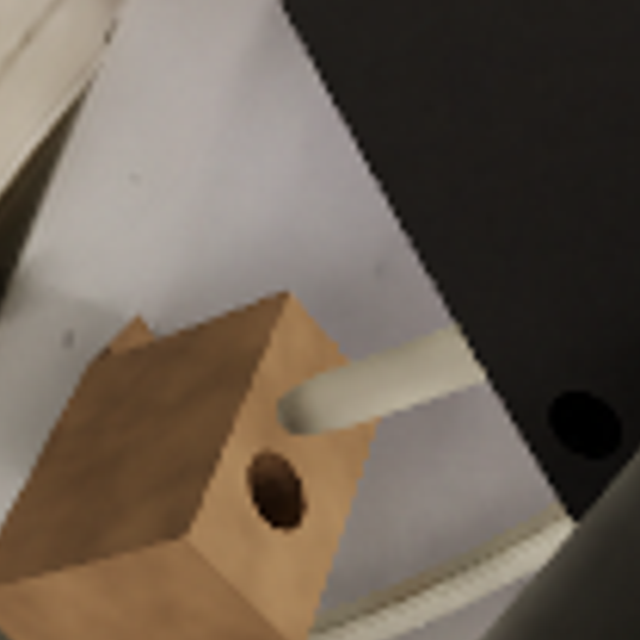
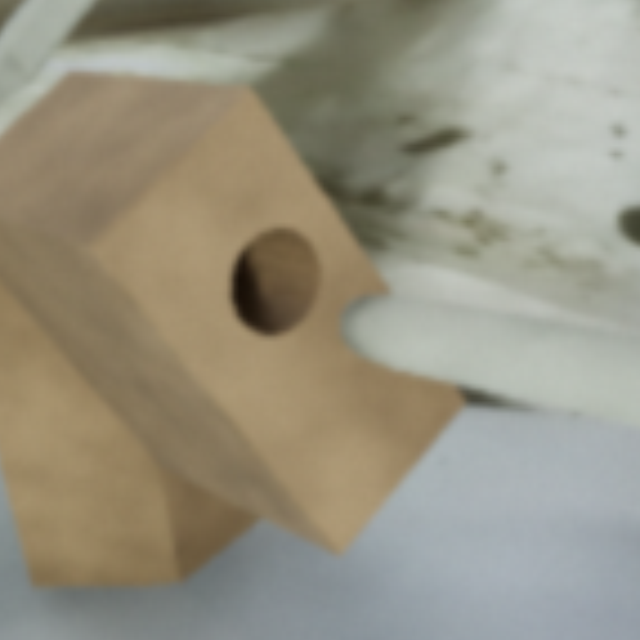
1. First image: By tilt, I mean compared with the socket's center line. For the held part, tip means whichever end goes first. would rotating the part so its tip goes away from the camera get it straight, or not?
no

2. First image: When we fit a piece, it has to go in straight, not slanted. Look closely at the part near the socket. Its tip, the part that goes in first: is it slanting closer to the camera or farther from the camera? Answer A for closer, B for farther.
B

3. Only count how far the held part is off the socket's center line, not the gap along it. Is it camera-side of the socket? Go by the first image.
No.

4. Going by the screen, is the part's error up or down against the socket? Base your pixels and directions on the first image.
The error is up on the screen.
